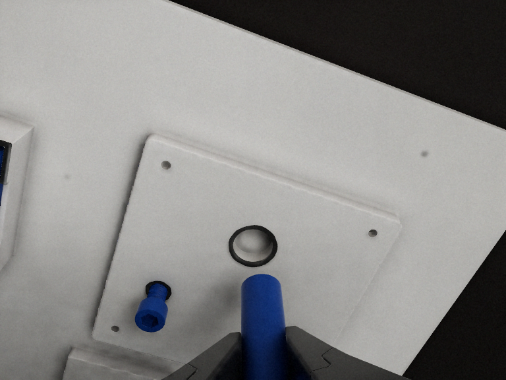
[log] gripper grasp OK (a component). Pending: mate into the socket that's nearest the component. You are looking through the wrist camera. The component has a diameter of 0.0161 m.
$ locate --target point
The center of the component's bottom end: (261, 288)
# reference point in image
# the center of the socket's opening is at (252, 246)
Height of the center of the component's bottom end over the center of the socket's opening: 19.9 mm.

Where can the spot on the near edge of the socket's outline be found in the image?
(252, 229)
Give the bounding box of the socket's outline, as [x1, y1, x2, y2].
[233, 229, 272, 262]
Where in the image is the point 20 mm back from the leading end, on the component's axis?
(263, 327)
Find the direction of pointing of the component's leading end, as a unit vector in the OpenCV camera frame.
[-0.03, -0.53, 0.85]
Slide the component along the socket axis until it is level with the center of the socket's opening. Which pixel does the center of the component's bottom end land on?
(260, 259)
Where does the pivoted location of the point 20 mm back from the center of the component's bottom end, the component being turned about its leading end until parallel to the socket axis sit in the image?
(261, 323)
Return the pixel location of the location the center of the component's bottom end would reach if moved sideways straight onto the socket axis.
(252, 274)
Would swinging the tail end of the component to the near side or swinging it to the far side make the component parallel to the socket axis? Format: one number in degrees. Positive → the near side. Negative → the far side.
5
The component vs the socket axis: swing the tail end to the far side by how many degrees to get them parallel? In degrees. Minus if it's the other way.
-5
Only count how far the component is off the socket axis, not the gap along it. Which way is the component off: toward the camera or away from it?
Away from the camera, 6.7 mm.
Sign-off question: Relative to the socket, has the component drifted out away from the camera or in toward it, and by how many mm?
Out away from the camera, 6.7 mm
